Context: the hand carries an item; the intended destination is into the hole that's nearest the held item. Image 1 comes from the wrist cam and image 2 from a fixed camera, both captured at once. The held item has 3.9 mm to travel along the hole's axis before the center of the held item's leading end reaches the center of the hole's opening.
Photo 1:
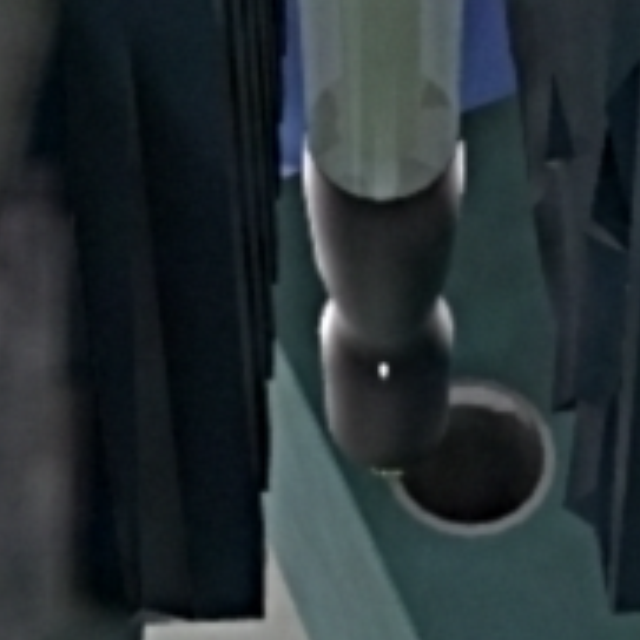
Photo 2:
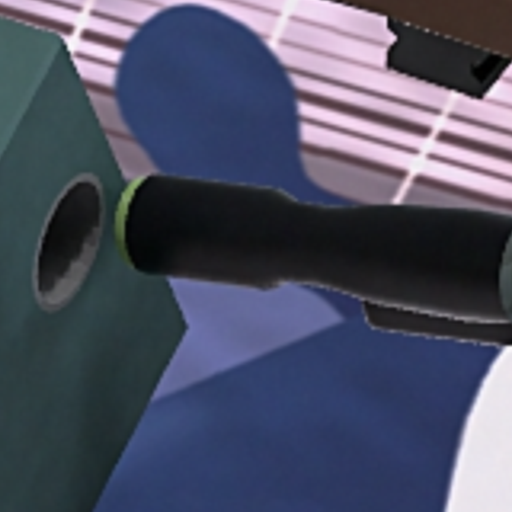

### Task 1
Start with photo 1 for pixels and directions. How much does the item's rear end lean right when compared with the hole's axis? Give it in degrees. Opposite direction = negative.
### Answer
1
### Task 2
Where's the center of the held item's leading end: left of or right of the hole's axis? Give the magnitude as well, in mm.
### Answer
6.2 mm left
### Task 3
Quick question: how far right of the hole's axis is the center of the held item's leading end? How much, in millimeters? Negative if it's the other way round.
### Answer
-6.2
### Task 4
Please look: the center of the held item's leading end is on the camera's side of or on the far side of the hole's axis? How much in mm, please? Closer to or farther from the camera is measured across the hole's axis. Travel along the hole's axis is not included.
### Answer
0.4 mm to the far side
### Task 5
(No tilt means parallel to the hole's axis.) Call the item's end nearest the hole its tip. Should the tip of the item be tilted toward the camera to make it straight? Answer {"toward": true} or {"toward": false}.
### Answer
{"toward": true}
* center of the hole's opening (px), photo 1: (469, 453)
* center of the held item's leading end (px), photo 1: (388, 417)
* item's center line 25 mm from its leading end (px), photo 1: (385, 256)
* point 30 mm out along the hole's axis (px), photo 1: (469, 179)
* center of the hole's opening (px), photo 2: (69, 242)
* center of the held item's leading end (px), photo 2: (138, 222)
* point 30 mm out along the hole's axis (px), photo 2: (360, 336)
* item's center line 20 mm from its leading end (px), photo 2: (325, 246)
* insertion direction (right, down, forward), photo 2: [-0.88, -0.27, 0.38]
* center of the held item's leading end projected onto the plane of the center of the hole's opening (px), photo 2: (102, 210)
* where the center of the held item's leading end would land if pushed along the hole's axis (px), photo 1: (389, 448)
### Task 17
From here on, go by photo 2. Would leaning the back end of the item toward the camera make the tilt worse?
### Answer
Yes
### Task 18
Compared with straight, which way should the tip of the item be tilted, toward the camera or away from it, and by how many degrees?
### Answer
Toward the camera, 9°
